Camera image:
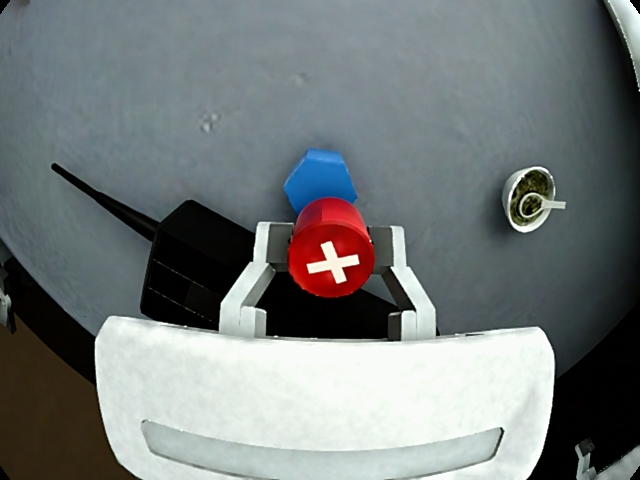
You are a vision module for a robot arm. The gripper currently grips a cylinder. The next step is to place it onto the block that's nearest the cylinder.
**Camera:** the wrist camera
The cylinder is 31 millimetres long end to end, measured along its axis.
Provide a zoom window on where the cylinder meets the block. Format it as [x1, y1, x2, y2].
[190, 140, 410, 360]
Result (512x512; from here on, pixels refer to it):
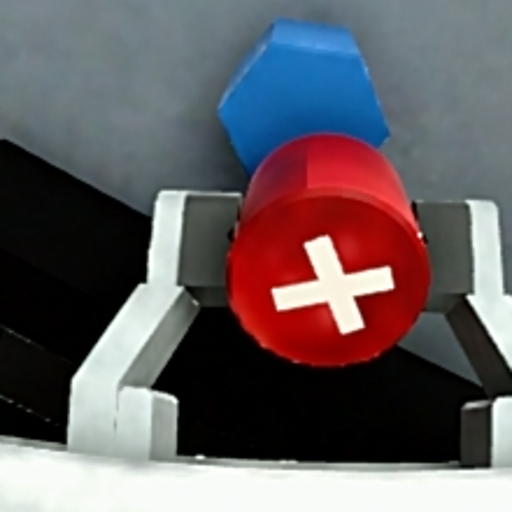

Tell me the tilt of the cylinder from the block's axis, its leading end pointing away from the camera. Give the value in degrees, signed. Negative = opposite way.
4

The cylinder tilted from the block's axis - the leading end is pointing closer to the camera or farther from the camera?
Farther

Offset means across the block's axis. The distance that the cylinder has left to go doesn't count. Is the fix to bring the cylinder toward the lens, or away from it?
Toward the lens, 16.8 mm.

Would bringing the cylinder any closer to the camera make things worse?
No

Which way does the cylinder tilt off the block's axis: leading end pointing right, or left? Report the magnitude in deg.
Right, 1°
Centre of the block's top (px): (304, 123)
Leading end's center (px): (325, 209)
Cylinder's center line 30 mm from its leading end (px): (328, 284)
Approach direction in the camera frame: [-0.01, -0.47, 0.88]
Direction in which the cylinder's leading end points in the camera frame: [0.02, -0.40, 0.91]
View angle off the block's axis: 18°
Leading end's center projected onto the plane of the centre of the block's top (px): (325, 203)
